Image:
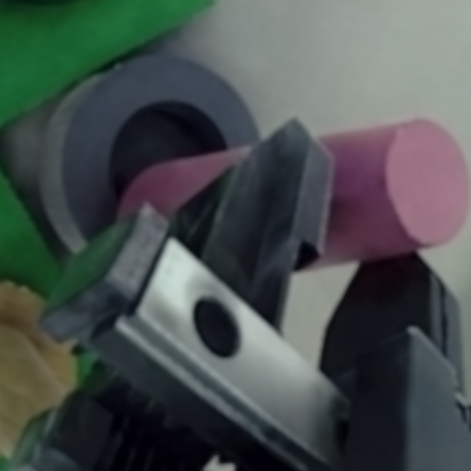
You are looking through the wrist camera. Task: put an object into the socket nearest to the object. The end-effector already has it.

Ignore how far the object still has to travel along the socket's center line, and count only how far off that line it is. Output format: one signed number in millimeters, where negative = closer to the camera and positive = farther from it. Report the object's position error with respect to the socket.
-2

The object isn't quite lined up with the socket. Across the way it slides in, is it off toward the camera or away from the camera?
toward

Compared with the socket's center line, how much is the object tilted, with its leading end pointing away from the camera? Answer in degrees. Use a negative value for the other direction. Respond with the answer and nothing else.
1.4

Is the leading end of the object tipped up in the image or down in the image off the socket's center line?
down

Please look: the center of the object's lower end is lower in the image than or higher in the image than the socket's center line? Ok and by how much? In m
lower, 0.019 m

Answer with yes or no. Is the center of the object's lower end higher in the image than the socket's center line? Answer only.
no
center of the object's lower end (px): (178, 228)
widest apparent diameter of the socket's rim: 137 px
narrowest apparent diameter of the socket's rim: 121 px
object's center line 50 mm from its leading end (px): (268, 211)
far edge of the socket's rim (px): (230, 170)
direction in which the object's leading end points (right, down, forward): [-0.52, 0.09, 0.85]
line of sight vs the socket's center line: 27.8 degrees
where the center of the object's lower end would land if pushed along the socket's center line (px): (167, 227)
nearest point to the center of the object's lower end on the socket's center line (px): (183, 167)
